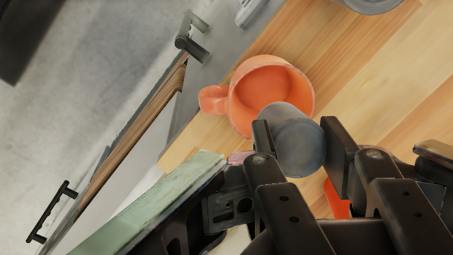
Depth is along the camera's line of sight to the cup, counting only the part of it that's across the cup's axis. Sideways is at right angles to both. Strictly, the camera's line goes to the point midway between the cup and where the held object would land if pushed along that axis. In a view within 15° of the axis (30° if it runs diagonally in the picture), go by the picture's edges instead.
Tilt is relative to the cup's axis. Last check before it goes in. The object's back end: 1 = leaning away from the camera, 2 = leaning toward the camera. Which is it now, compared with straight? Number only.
2
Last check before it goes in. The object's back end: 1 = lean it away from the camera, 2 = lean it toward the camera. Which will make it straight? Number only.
1
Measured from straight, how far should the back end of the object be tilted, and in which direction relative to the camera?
15°, away from the camera
